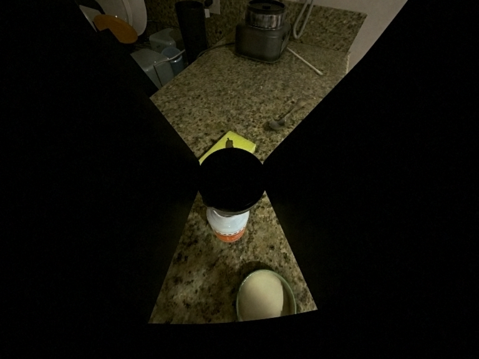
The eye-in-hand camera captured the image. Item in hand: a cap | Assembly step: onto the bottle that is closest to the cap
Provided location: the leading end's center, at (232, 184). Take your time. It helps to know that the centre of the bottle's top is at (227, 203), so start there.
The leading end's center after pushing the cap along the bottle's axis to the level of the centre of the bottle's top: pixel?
(232, 213)
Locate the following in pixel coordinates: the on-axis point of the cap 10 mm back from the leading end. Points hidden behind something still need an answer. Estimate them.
(232, 178)
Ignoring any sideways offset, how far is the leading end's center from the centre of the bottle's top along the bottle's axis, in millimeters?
Unclear from this far: about 55 to 72 mm. A closer look would settle it.
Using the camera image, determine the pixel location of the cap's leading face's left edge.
(200, 186)
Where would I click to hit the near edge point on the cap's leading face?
(234, 215)
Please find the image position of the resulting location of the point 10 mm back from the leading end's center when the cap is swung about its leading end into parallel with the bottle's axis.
(231, 176)
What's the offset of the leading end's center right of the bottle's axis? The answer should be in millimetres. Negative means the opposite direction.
4.5
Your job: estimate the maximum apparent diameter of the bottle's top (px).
31 px
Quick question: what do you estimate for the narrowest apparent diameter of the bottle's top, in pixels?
29 px
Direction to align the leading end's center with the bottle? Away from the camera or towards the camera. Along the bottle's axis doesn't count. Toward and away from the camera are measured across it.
Away
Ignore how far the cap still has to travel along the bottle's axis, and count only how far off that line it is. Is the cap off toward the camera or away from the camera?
toward the camera
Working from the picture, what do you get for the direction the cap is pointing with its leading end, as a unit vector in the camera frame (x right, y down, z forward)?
[-0.05, 0.40, 0.92]
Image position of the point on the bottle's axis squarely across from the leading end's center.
(224, 171)
